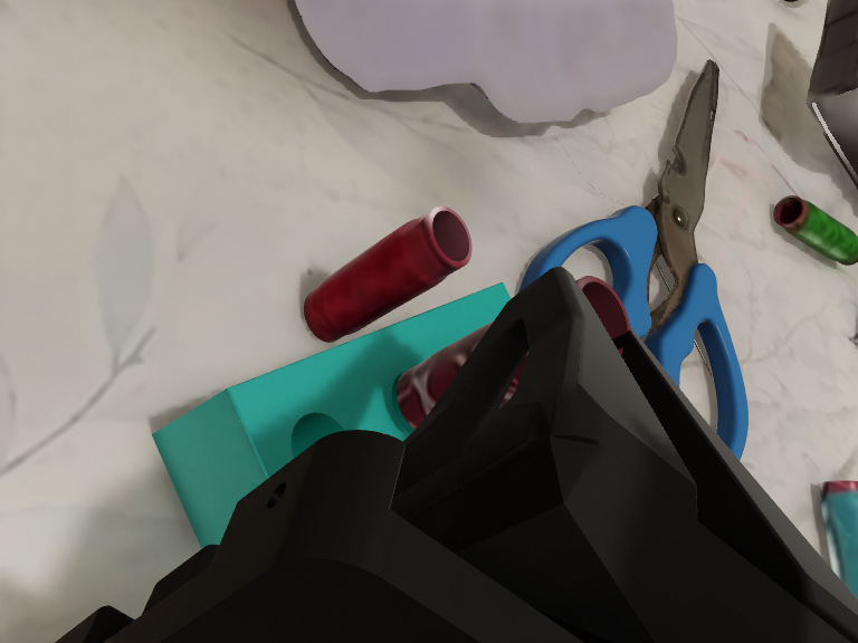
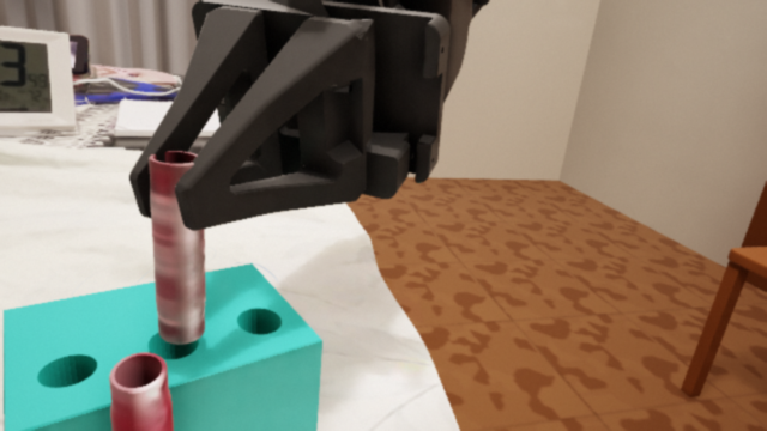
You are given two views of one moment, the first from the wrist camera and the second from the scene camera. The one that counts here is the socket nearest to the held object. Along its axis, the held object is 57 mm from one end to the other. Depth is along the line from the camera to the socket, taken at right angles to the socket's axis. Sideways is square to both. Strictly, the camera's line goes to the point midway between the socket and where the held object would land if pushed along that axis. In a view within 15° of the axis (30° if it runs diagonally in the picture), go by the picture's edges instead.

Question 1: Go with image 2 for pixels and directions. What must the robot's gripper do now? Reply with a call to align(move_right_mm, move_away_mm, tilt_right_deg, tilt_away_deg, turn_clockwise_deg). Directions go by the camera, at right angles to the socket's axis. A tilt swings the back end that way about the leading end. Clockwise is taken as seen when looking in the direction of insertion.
align(-2.6, 0.0, -1, 1, 0)

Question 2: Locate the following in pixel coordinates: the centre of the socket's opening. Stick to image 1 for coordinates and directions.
[419, 405]

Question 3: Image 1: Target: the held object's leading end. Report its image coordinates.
[420, 403]

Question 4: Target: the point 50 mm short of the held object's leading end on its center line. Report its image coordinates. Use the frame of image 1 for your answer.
[577, 328]

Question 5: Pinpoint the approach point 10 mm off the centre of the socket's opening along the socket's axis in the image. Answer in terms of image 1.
[446, 394]

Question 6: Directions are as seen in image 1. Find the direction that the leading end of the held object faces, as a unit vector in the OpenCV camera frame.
[-0.58, 0.34, 0.74]

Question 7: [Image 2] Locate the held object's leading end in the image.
[182, 331]

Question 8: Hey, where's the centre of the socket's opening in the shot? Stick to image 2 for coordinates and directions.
[173, 343]

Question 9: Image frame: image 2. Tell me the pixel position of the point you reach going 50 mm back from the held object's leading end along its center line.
[176, 181]

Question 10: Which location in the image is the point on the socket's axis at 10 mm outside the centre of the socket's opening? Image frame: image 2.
[172, 315]

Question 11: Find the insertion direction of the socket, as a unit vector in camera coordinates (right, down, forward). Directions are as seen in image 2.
[-0.10, 0.93, 0.35]

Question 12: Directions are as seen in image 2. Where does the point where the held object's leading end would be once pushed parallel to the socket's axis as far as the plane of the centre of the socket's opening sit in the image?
[182, 341]

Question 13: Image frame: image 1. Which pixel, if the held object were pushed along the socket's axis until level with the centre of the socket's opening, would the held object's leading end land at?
[410, 407]
